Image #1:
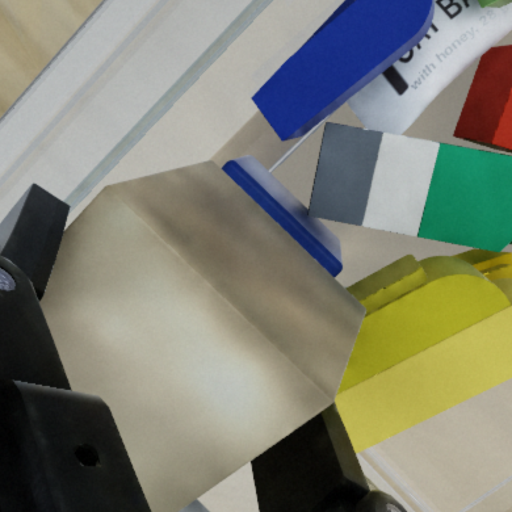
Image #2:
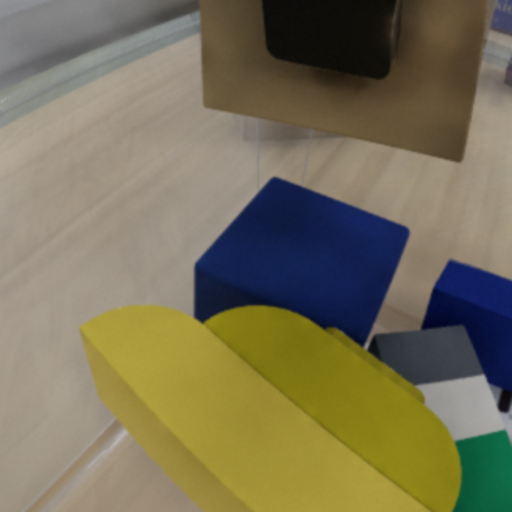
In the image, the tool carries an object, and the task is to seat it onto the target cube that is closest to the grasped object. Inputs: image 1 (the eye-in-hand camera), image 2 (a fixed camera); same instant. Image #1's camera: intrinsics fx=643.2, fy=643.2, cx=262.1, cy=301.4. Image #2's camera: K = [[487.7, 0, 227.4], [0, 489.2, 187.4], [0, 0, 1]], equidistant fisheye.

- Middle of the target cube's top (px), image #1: (235, 269)
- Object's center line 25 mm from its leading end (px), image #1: (175, 339)
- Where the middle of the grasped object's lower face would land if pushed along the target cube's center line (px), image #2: (320, 246)
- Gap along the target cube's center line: 49 mm
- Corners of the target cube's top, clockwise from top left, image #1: (230, 158), (345, 268), (239, 372), (129, 270)
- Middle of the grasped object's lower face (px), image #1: (212, 302)
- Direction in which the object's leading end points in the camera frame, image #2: [0.05, 0.87, 0.50]
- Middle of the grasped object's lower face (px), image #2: (355, 92)
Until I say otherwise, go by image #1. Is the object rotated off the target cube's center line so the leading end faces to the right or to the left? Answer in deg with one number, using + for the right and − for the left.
+9
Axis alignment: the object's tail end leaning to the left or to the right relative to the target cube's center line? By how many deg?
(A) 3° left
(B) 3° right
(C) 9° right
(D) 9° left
D
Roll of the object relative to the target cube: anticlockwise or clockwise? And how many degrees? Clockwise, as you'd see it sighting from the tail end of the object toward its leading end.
4° clockwise
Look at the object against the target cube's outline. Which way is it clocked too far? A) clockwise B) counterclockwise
A
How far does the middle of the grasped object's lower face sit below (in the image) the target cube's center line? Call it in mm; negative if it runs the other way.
-2
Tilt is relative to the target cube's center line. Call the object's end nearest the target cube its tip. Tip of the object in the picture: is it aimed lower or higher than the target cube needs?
higher
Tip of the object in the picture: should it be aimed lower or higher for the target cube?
lower
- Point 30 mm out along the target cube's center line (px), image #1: (220, 291)
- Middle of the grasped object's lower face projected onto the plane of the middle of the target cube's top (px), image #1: (238, 263)
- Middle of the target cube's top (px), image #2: (312, 244)
